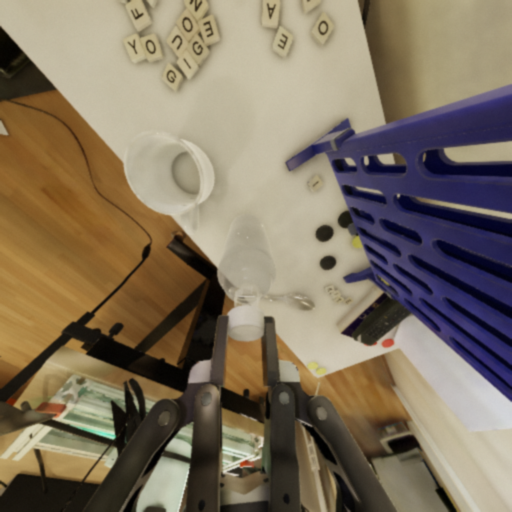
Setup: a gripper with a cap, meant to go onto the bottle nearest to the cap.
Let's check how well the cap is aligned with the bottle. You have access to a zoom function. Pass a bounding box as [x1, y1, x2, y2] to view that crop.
[190, 260, 290, 360]
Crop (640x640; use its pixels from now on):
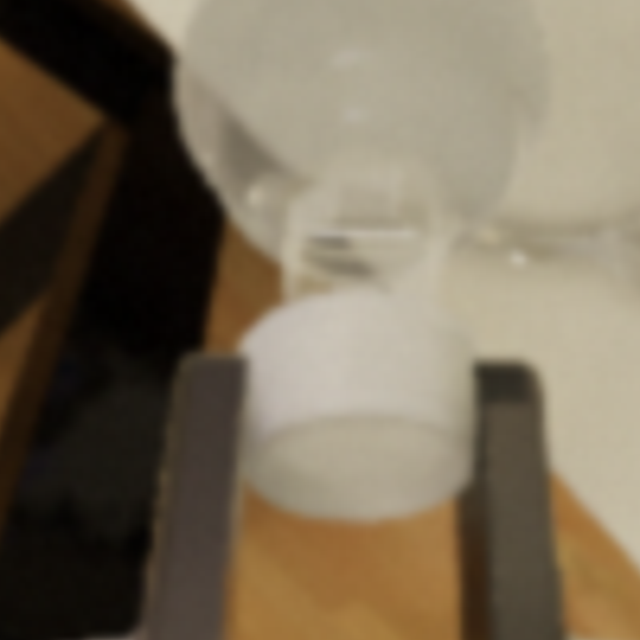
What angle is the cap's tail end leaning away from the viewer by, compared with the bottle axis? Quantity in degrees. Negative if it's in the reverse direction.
+12.9
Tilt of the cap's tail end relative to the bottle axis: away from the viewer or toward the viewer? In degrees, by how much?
Away, 12.9 degrees
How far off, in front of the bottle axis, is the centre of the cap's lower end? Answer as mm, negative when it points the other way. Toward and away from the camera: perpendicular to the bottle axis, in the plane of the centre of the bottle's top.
+4
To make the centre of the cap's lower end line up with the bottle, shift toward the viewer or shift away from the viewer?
Away
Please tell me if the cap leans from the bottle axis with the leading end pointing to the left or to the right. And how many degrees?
Left, 0.3 degrees
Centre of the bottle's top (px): (363, 275)
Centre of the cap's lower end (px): (361, 359)
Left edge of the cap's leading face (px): (239, 360)
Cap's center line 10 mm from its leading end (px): (360, 443)
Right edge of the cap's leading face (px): (481, 359)
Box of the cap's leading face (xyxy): [239, 289, 481, 420]
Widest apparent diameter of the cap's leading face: 242 px
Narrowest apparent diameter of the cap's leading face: 130 px
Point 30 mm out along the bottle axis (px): (360, 470)
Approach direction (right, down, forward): [-0.03, -0.46, 0.89]
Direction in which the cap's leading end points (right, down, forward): [-0.03, -0.64, 0.76]
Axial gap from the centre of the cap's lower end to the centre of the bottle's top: 19 mm
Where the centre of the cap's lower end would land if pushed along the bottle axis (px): (363, 250)
